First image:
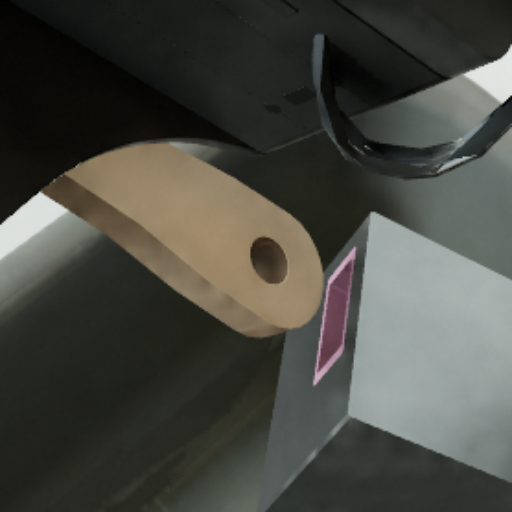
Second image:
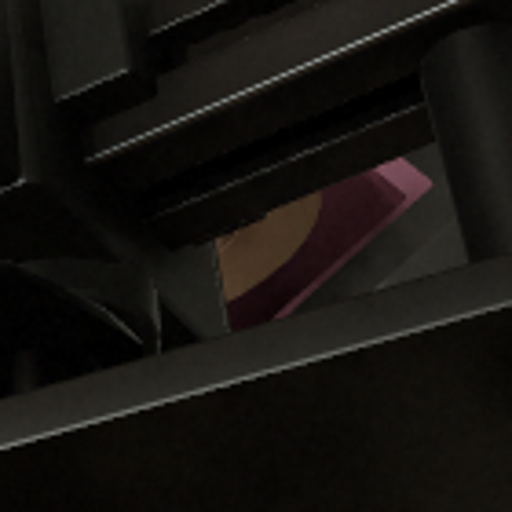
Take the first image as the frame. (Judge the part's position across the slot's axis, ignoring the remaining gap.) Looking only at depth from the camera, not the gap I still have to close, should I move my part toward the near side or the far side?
Toward the far side.
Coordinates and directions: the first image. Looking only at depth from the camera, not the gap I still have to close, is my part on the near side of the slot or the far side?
It's on the near side.
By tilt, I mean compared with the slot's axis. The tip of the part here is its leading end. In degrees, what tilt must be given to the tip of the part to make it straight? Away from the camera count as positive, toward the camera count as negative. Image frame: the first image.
-21°
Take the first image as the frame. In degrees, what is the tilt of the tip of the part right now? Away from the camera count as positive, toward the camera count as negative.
+21°
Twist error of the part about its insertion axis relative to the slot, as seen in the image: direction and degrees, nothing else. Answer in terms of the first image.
clockwise 16°
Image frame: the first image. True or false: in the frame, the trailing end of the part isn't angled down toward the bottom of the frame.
True
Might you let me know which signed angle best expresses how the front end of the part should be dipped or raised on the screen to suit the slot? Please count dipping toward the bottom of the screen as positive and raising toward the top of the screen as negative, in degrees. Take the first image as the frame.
-7°
